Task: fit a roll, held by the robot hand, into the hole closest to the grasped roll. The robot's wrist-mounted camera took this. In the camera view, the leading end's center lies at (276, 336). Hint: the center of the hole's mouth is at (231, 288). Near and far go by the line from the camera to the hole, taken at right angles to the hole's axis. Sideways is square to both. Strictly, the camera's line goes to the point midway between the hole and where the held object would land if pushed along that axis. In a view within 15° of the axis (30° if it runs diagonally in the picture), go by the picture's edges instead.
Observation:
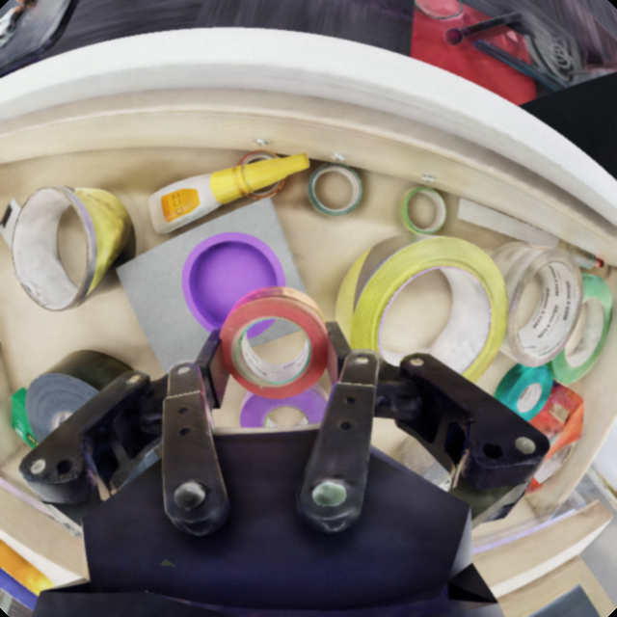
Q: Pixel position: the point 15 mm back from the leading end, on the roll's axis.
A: (275, 350)
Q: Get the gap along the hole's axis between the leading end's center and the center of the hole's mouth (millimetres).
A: 33.5 mm
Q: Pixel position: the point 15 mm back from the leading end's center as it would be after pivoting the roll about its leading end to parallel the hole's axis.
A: (275, 348)
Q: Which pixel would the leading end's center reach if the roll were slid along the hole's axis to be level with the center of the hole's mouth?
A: (278, 316)
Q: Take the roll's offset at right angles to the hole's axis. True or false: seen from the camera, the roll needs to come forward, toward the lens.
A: True
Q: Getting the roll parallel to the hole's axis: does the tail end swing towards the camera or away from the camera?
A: Towards
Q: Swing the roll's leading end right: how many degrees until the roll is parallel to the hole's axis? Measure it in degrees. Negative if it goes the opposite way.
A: +2.6
